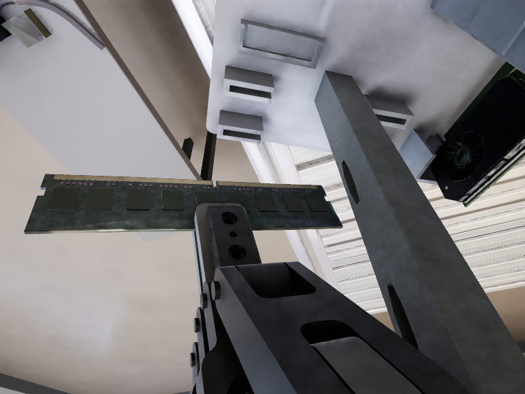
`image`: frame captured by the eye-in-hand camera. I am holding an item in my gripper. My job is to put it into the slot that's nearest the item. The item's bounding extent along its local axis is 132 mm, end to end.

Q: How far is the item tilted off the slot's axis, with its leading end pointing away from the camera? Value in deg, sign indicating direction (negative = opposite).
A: 10

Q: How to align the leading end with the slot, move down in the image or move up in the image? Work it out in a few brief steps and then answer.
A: Leading end at (331, 205), slot at (349, 181)
Gap along the axis ≈ 8.3 mm
Pushed straight in, it lands at (345, 207)
Its miss has a component of 26.6 px down in the image
Scale that way ≈ 1.85 px/mm
Offset = 26.6 / 1.85 = 14.4 mm
Final answer: Up

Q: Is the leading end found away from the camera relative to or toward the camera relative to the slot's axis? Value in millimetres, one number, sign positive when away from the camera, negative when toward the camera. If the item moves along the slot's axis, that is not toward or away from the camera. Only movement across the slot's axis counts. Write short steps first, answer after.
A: Leading end at (331, 205), slot at (349, 181)
Gap along the axis ≈ 8.3 mm
Pushed straight in, it lands at (345, 207)
Its miss has a component of 0.1 px away from the camera
Scale that way ≈ 0.84 px/mm
Offset = 0.1 / 0.84 = 0.1 mm
Final answer: 0.1

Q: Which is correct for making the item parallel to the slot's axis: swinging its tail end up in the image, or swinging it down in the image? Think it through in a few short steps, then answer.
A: Leading end at (331, 205)
50 mm back along its center line: (242, 204)
If it were straight, that would be at (239, 193)
The difference has a component of 9.1 px down in the image
At about 2.02 px/mm, that's 9.1 / 2.02 = 4.5 mm
Its tail end leans asin(4.5 / 50) = 5° that way, so its leading end points up in the image
Final answer: Up
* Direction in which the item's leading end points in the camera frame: [0.94, 0.02, 0.35]
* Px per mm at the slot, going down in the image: 1.9
